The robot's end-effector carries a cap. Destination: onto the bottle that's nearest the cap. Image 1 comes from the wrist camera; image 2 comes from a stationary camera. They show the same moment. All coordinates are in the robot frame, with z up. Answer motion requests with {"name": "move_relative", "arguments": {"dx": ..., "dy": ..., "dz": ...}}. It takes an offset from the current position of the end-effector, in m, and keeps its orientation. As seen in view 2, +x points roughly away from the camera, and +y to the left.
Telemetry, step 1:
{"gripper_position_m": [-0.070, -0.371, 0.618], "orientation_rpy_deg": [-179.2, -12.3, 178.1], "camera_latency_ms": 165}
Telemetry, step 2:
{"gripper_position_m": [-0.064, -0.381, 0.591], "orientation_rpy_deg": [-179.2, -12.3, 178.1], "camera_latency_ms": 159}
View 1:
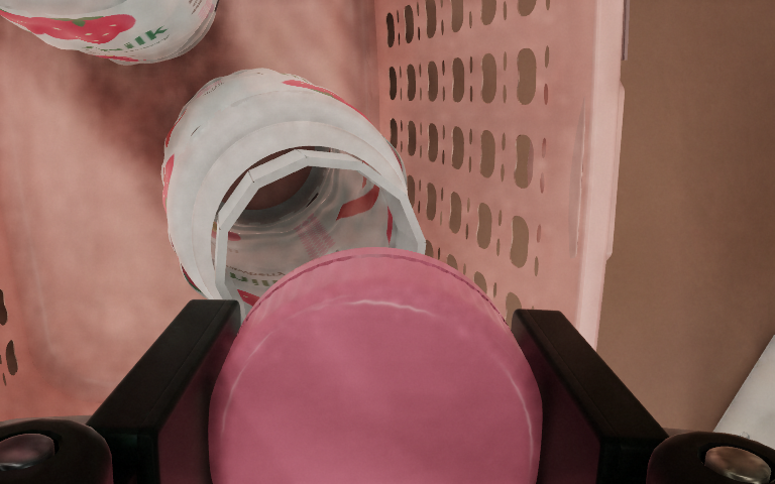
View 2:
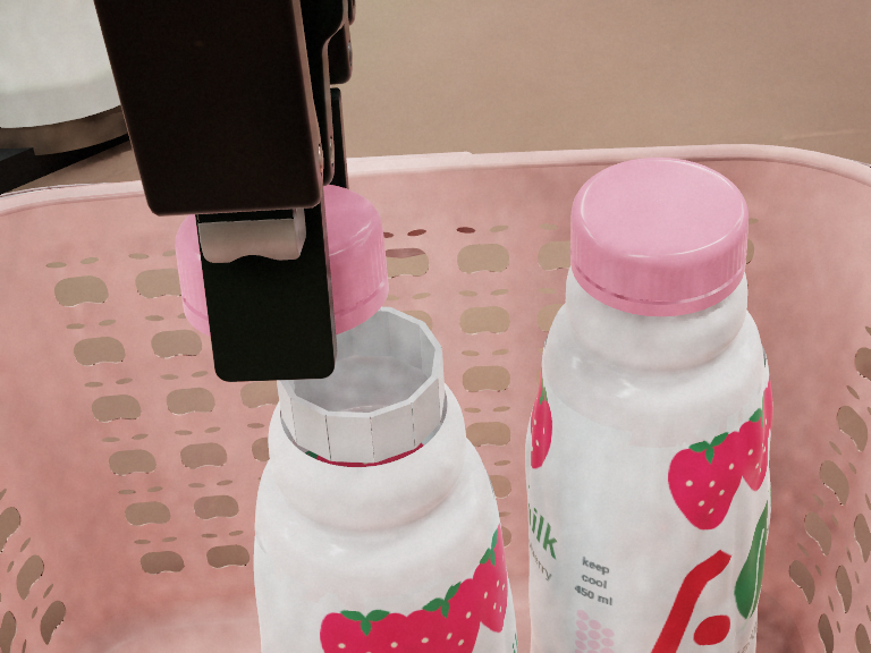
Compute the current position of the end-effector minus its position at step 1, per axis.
[0.006, -0.010, -0.027]
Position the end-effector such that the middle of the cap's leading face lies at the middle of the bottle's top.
{"name": "move_relative", "arguments": {"dx": 0.004, "dy": -0.013, "dz": -0.021}}
